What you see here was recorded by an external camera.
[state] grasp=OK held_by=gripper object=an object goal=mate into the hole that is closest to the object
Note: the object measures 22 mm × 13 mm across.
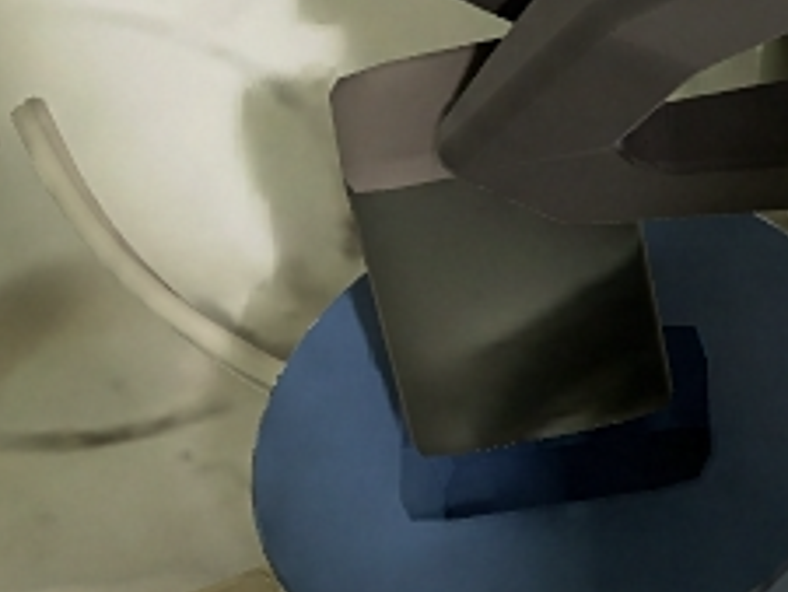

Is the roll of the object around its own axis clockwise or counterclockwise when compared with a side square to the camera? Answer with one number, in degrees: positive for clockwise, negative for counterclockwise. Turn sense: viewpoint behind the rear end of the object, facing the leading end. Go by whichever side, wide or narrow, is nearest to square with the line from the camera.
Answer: 1.2
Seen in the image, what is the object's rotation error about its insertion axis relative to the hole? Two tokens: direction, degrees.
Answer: anticlockwise 8.3
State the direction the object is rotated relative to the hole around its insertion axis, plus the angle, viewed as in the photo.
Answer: counterclockwise, 8.3°
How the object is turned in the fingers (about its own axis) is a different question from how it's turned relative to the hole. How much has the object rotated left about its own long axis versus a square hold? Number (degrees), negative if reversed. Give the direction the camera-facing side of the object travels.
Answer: -11.1
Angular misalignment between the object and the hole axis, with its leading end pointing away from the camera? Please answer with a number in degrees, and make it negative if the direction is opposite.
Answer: 2.3
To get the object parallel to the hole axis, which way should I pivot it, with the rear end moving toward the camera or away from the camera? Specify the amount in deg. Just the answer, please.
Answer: away, 2.3 degrees
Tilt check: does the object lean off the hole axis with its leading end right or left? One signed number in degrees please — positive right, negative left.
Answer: -5.7
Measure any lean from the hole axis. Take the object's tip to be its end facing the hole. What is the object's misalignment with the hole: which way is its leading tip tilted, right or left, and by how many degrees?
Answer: Left, 5.7 degrees
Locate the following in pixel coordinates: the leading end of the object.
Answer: [536, 386]
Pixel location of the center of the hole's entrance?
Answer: [553, 422]
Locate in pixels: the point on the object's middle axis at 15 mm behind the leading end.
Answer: [510, 272]
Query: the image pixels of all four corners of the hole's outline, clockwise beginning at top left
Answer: [402, 366], [706, 317], [711, 481], [399, 528]
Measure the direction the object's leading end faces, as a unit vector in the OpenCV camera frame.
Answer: [0.22, 0.61, 0.76]
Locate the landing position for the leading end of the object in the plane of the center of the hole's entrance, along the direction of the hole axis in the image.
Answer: [550, 421]
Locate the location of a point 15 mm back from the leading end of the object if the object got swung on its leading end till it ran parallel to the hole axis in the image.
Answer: [491, 273]
